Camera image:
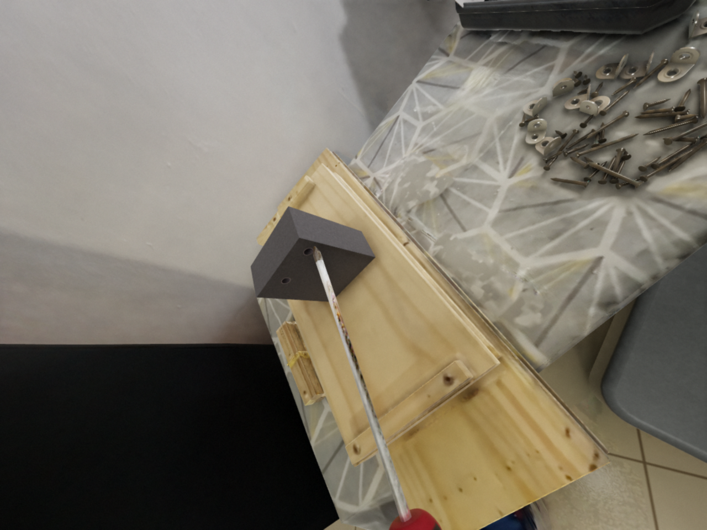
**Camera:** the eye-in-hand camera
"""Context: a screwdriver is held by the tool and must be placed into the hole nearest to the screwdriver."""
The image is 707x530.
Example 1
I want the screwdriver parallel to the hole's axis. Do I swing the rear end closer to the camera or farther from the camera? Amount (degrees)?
5° closer

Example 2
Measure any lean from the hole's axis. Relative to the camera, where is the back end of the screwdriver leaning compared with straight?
Away from the camera

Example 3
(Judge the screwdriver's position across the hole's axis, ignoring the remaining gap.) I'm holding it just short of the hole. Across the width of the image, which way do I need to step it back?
To the left.

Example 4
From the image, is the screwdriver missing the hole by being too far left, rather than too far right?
No

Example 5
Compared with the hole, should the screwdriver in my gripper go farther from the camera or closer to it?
It should go farther from the camera.

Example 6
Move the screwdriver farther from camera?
Yes

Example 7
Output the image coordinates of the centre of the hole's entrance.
(308, 251)

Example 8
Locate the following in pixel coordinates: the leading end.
(314, 246)

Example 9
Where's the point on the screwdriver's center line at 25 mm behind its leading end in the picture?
(325, 277)

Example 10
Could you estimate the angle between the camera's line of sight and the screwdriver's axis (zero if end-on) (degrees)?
55

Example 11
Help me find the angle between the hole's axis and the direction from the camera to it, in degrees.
50

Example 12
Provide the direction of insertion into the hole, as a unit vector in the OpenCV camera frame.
[-0.36, -0.76, 0.54]

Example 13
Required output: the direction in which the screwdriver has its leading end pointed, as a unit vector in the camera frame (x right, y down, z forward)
[-0.36, -0.80, 0.47]

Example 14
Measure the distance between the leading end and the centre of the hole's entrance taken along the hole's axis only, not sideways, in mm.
4.7

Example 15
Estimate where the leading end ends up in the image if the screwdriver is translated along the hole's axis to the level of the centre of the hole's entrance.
(312, 242)
